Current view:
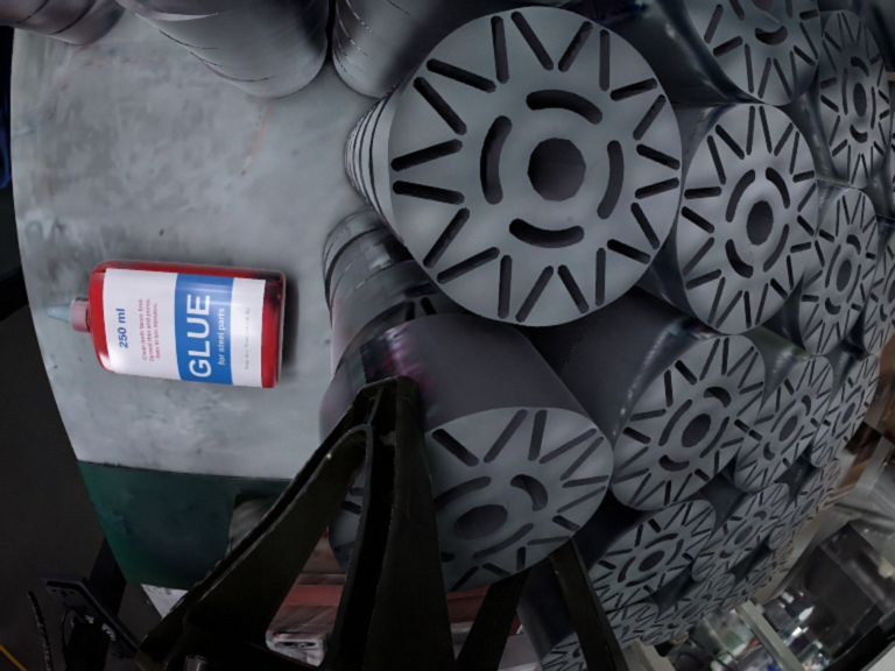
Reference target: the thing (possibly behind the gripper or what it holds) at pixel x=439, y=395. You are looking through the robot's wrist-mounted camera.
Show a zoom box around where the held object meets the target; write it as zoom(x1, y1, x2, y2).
zoom(260, 230, 630, 600)
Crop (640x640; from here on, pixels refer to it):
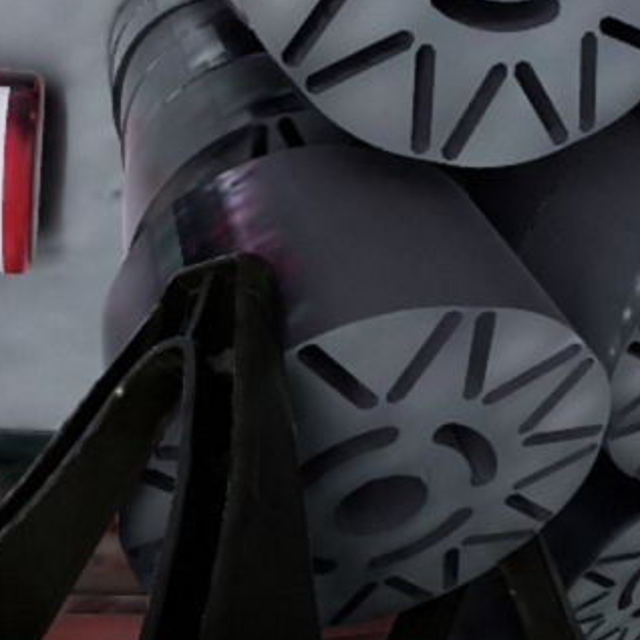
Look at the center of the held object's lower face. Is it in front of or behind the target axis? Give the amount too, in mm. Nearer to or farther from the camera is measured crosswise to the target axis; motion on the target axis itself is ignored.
3.0 mm in front
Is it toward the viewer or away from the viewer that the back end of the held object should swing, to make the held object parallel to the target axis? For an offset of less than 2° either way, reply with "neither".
Toward
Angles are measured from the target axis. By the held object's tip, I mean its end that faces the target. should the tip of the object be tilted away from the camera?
yes
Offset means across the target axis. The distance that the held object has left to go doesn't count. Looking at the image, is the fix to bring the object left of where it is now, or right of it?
The fix is to bring it right.
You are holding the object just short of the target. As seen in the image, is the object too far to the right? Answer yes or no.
No
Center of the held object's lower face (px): [309, 329]
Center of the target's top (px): [309, 285]
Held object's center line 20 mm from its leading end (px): [341, 407]
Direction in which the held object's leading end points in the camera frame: [-0.27, -0.49, 0.83]
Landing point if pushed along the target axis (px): [290, 280]
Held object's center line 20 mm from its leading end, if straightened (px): [337, 398]
